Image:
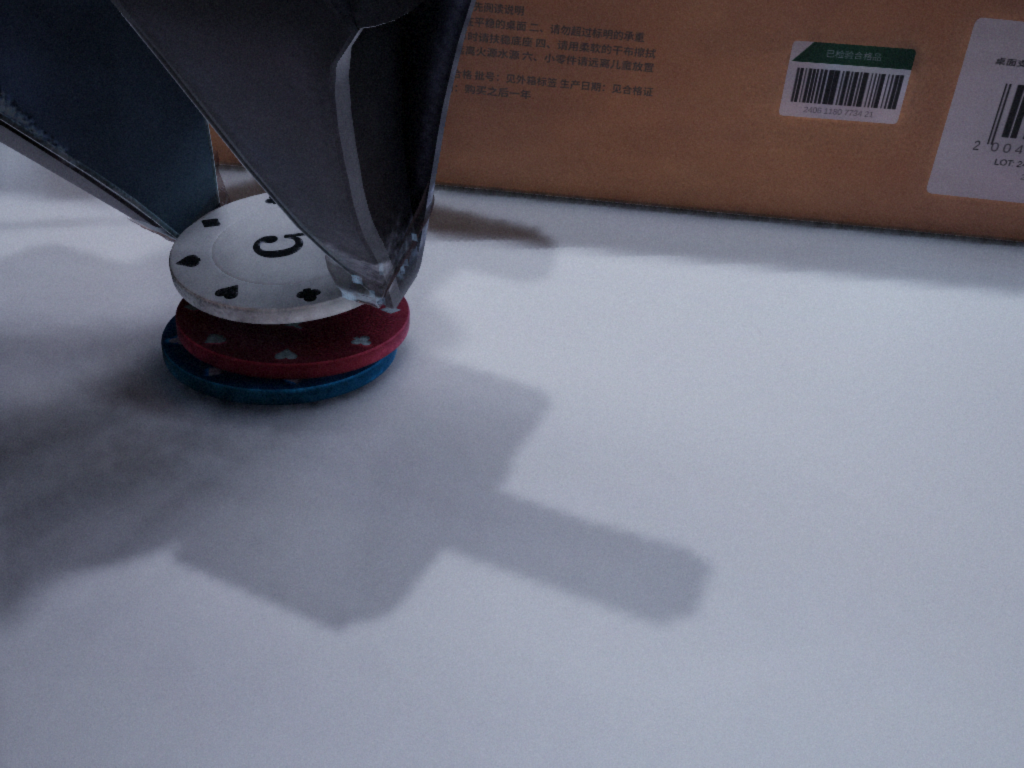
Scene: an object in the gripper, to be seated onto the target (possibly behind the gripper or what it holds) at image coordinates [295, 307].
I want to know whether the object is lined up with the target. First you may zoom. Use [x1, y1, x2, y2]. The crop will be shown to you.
[120, 120, 530, 530]
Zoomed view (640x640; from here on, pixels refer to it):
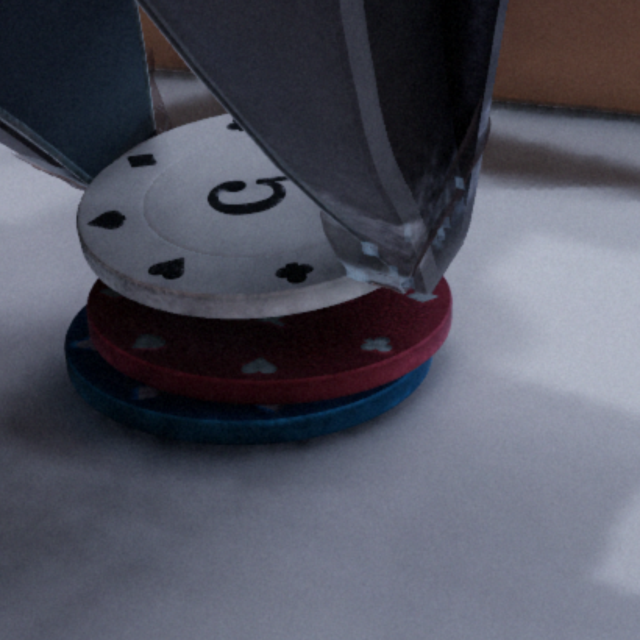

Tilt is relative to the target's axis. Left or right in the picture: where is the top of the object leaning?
Left

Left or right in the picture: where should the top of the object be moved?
Right

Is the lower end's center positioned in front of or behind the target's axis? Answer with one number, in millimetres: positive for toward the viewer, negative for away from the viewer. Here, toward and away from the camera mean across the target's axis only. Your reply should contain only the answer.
-0.4

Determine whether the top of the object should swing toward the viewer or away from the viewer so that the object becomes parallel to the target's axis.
away

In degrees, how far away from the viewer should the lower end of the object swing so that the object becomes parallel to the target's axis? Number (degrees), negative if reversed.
-7
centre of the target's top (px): [273, 292]
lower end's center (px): [271, 215]
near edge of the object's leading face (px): [278, 318]
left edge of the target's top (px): [84, 297]
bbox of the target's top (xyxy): [87, 220, 452, 380]
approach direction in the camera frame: [-0.07, 0.86, 0.51]
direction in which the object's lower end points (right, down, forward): [0.00, 0.78, 0.62]
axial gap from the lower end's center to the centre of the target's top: 8.9 mm
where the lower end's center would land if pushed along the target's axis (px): [274, 290]
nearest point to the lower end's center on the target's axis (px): [270, 217]
